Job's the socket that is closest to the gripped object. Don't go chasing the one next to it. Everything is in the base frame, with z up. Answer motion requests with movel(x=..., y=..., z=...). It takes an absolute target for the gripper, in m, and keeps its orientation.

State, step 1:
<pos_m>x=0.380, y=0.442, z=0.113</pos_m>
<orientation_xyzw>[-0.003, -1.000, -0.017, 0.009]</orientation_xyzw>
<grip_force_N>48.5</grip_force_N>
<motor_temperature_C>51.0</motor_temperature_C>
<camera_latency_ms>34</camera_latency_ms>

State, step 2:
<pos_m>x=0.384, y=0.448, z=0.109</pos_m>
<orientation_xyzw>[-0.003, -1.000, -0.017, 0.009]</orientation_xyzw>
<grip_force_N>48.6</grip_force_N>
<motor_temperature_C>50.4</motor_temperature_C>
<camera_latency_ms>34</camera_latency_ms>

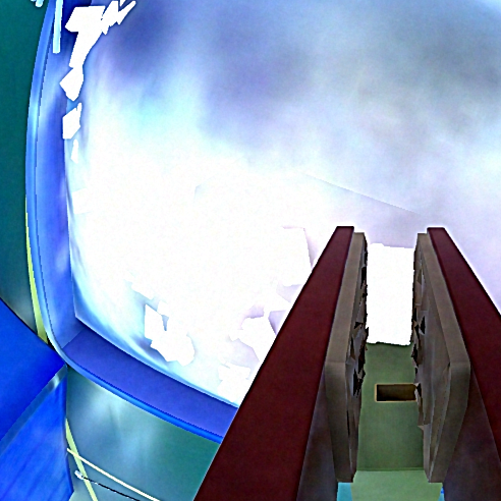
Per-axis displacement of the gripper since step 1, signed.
x=0.004, y=0.006, z=-0.004
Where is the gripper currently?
x=0.384, y=0.448, z=0.109
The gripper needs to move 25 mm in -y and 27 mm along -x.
movel(x=0.357, y=0.423, z=0.109)
